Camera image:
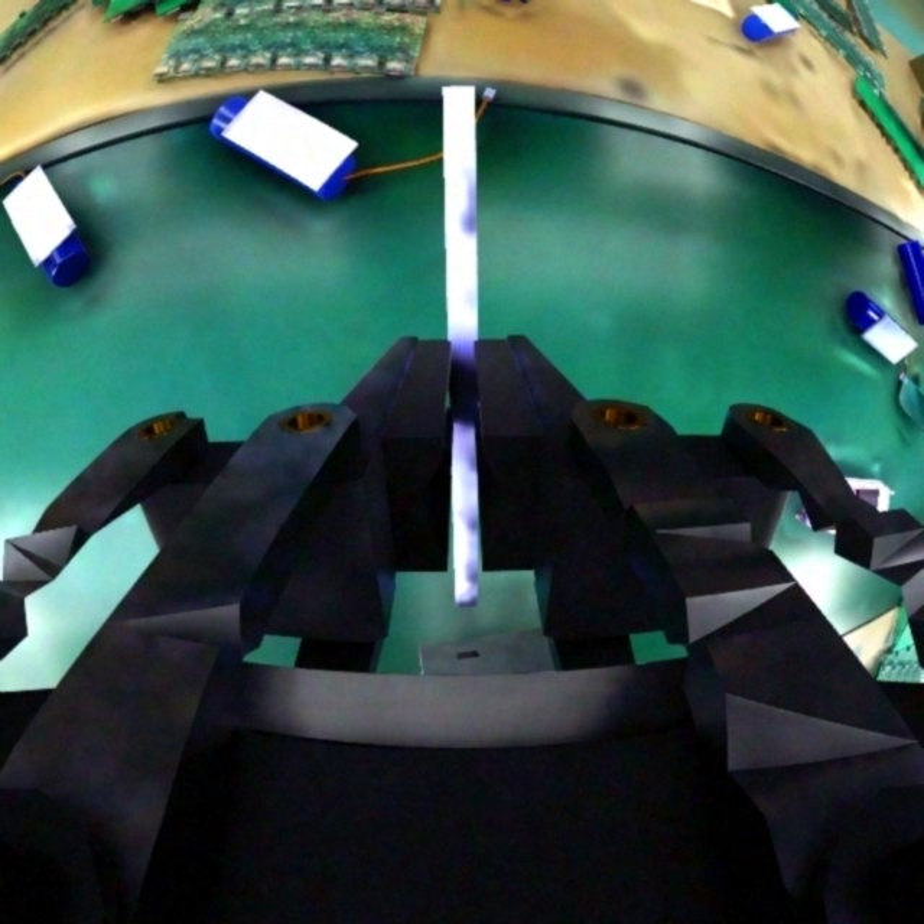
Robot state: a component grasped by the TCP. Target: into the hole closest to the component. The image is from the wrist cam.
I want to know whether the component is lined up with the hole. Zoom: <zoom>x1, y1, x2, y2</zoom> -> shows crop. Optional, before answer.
<zoom>390, 500, 570, 680</zoom>
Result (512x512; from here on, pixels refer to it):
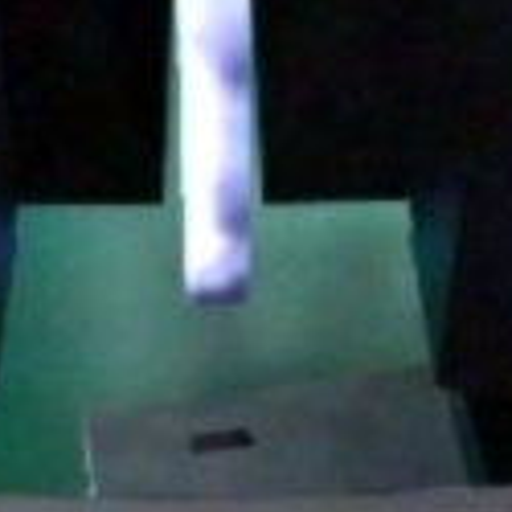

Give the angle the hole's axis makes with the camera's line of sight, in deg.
39 deg

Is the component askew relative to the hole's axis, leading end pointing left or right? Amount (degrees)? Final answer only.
right, 1 deg

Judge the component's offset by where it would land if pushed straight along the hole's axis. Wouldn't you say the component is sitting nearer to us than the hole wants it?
No

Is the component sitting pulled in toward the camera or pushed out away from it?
Pushed out away from the camera, 1.8 mm.

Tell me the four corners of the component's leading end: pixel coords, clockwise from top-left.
(187, 292), (247, 291), (247, 304), (187, 305)

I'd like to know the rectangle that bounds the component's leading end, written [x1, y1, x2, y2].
[187, 291, 247, 305]

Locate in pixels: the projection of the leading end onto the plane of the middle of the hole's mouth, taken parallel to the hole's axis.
(217, 429)

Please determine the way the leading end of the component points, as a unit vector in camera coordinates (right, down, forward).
[0.01, 0.89, 0.46]

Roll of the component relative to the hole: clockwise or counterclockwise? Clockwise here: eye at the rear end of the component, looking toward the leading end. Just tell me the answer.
clockwise

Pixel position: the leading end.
(217, 298)

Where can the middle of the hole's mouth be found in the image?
(221, 440)
